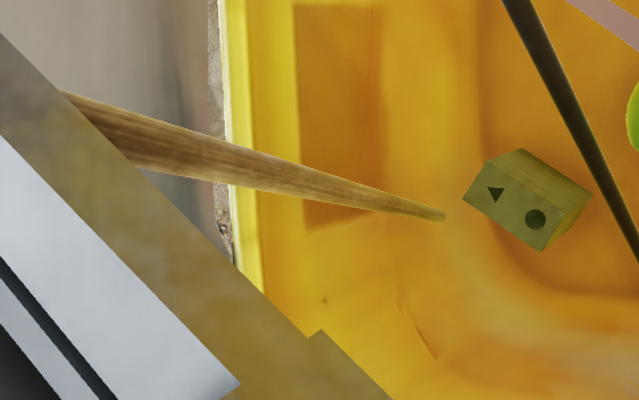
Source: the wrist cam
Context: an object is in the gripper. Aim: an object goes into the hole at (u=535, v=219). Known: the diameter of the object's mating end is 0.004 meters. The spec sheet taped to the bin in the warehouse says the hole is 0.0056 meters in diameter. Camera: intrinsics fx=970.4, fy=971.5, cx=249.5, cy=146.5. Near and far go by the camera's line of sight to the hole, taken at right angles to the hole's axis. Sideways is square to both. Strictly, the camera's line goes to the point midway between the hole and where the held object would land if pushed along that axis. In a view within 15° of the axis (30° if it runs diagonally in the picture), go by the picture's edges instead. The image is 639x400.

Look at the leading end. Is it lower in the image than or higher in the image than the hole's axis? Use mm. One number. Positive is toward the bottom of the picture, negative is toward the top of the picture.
-12.4
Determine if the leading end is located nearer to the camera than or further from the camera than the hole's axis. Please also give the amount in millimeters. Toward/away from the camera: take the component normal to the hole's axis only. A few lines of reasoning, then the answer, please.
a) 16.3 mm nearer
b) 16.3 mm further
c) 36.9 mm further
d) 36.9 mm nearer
Leading end at [440, 216], hole at [535, 219]
Gap along the axis ≈ 17.7 mm
Pushed straight in, it lands at [461, 207]
Its miss has a component of 57.7 px further from the camera
Scale that way ≈ 3.55 px/mm
Offset = 57.7 / 3.55 = 16.3 mm
Final answer: b
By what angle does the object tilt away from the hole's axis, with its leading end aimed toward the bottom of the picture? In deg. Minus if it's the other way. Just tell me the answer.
8
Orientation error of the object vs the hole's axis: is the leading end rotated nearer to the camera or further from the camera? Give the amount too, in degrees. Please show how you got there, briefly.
Leading end at [440, 216]
50 mm back along its center line: [384, 202]
If it were straight, that would be at [367, 250]
The difference has a component of 35.6 px nearer to the camera
At about 4.22 px/mm, that's 35.6 / 4.22 = 8.4 mm
Its rear end leans asin(8.4 / 50) = 10° that way, so its leading end points further from the camera
Final answer: further, 10°
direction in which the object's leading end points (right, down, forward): [0.42, 0.13, 0.90]
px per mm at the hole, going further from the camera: 3.7
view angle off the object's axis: 14°
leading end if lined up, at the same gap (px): [518, 230]
